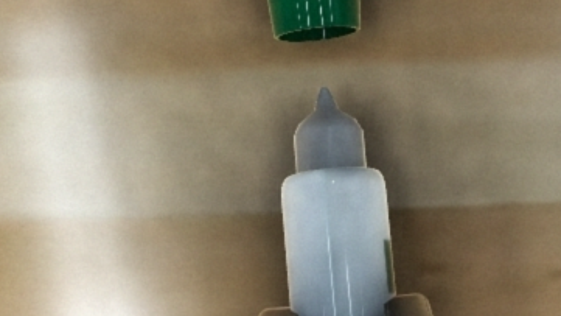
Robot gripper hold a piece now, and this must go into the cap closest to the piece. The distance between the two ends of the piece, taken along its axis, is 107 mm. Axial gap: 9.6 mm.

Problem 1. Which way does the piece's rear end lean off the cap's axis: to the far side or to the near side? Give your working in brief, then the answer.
If it were straight, the piece would be seen about 84° from end-on
It's seen about 77° from end-on
Its rear end leans 84 - 77 = 7° to the near side, so its leading end points to the far side
Answer: near side
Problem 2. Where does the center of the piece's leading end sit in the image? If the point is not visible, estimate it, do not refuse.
(324,87)
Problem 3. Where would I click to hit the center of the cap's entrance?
(317,34)
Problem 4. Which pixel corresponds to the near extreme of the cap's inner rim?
(316,27)
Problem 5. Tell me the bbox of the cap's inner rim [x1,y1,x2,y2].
[278, 26, 356, 41]
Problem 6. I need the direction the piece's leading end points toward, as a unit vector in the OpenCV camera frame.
[-0.08, -0.98, 0.16]
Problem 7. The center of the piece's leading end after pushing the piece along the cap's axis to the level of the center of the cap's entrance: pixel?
(318,32)
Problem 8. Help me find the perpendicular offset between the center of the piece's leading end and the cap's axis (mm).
1.7 mm
